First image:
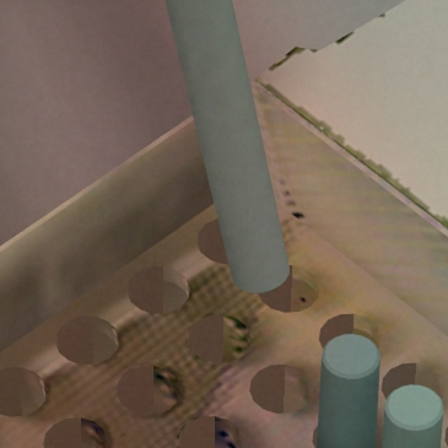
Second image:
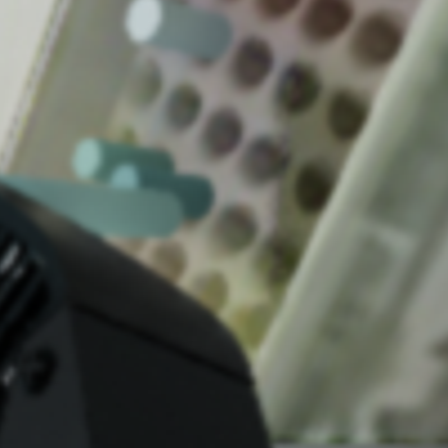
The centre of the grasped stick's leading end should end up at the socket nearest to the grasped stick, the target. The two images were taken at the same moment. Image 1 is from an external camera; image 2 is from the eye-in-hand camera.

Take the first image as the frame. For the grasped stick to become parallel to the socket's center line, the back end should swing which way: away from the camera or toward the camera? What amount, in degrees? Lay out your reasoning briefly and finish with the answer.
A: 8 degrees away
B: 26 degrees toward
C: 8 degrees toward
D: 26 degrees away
Leading end at [261, 276]
30 mm back along its center line: [222, 104]
If it were straight, that would be at [266, 125]
The difference has a component of 23.6 px away from the camera
At about 5.63 px/mm, that's 23.6 / 5.63 = 4.2 mm
Its back end leans asin(4.2 / 30) = 8° that way, so its leading end points toward the camera
=> C

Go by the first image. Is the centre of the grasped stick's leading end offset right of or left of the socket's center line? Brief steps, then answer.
Leading end at [261, 276], socket at [281, 388]
Gap along the axis ≈ 22.1 mm
Pushed straight in, it lands at [258, 379]
Its miss has a component of 23.2 px left
Scale that way ≈ 7.19 px/mm
Offset = 23.2 / 7.19 = 3.2 mm
=> left

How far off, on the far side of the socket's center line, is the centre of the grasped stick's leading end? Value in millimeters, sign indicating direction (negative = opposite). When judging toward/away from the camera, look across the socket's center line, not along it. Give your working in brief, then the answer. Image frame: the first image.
The first image: leading end at [261, 276], socket at [281, 388]
The second image: leading end at [164, 215], socket at [239, 226]
Let g be the gap along the axis, d the offset away from the first image's camera, and s the offset to the right in the first image
s ≈ -3.2 mm
In the first image it looks 15.2 mm out along the axis: 0.63 g + 0.78 d = 15.2
In the second image it looks 12.6 mm out along the axis: 0.69 g - 0.31 d + 0.66 s = 12.6
Solving: g = 22.1 mm, d = 1.7 mm
=> 1.7

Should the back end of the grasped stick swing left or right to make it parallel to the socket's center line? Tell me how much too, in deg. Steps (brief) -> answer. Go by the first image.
Leading end at [261, 276]
30 mm back along its center line: [222, 104]
If it were straight, that would be at [266, 125]
The difference has a component of 44.6 px left
At about 7.71 px/mm, that's 44.6 / 7.71 = 5.8 mm
Its back end leans asin(5.8 / 30) = 11° that way, so its leading end points right
=> 11 degrees right
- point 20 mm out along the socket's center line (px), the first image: [284, 295]
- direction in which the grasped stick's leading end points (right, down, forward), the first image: [0.12, 0.73, 0.67]
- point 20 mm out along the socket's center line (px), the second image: [159, 213]
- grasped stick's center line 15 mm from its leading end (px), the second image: [112, 211]
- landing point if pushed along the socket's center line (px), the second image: [254, 228]
